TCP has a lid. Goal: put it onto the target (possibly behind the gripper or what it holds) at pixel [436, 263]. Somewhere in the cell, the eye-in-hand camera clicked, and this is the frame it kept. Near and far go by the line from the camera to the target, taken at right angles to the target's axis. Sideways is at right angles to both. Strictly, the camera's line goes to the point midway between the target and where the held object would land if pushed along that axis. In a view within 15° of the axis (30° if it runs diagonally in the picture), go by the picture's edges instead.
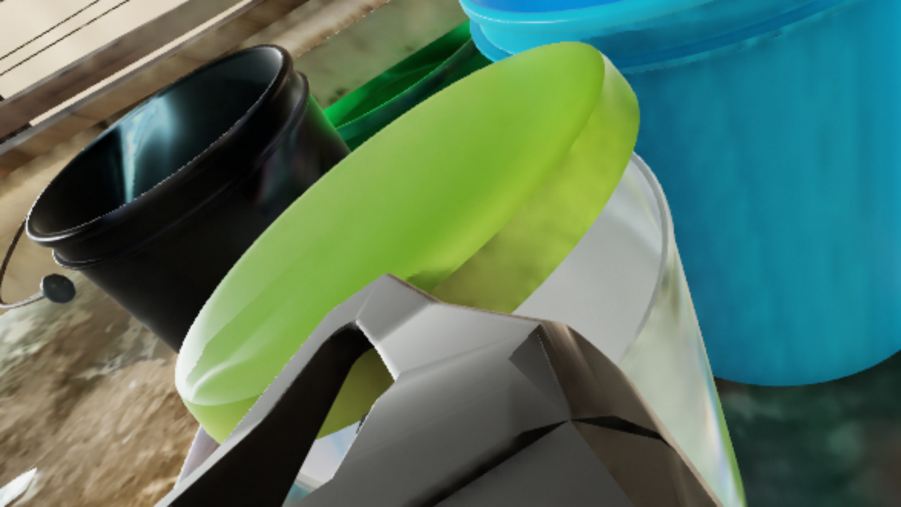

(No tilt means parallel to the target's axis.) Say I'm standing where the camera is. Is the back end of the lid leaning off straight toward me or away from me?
Away

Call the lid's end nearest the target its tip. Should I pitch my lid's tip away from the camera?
Yes.

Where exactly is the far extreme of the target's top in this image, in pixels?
[375, 173]

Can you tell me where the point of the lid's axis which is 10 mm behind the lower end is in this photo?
[385, 197]

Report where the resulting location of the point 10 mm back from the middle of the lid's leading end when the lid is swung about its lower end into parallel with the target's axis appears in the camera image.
[389, 198]

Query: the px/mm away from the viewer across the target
2.1

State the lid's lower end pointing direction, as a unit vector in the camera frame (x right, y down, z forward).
[0.57, 0.75, 0.32]

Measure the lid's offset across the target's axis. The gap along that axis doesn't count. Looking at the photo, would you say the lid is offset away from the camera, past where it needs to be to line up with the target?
No

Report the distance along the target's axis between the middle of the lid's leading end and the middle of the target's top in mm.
19.5 mm

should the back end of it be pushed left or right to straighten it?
right

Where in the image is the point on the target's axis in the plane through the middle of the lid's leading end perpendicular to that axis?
[405, 218]

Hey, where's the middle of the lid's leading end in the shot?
[407, 224]

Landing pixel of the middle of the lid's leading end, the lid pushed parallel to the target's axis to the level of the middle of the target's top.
[438, 269]

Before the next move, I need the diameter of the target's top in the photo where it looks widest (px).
480 px

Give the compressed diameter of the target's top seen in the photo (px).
317 px
